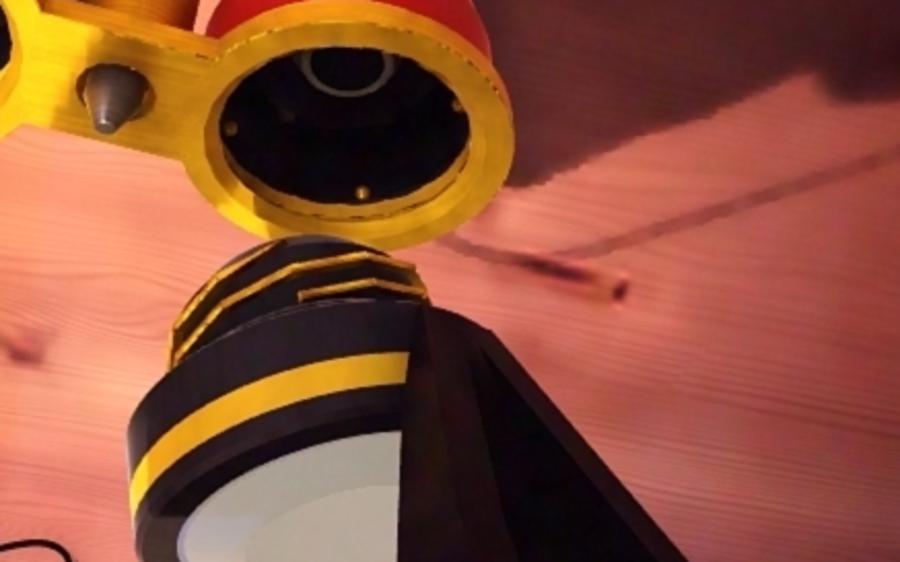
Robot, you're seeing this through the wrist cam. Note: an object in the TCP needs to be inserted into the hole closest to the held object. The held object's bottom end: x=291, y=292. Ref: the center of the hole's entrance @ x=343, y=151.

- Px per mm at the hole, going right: 6.2
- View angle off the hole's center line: 47 degrees
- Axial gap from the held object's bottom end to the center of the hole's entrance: 23.5 mm

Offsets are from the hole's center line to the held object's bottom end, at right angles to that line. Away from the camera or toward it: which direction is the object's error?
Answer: Away from the camera.

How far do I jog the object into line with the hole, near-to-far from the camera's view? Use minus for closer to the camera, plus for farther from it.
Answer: -6.4 mm
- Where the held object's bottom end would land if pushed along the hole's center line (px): x=301, y=175
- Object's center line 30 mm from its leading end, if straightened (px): x=274, y=485
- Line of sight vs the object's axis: 55 degrees

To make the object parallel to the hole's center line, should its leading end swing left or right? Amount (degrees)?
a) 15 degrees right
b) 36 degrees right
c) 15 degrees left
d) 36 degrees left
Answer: a

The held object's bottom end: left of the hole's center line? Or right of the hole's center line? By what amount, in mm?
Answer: Left, 6.5 mm

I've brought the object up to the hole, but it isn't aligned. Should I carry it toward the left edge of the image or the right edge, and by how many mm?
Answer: The right edge, 6.5 mm
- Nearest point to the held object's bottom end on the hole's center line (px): x=337, y=270
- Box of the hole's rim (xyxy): [207, 49, 482, 237]
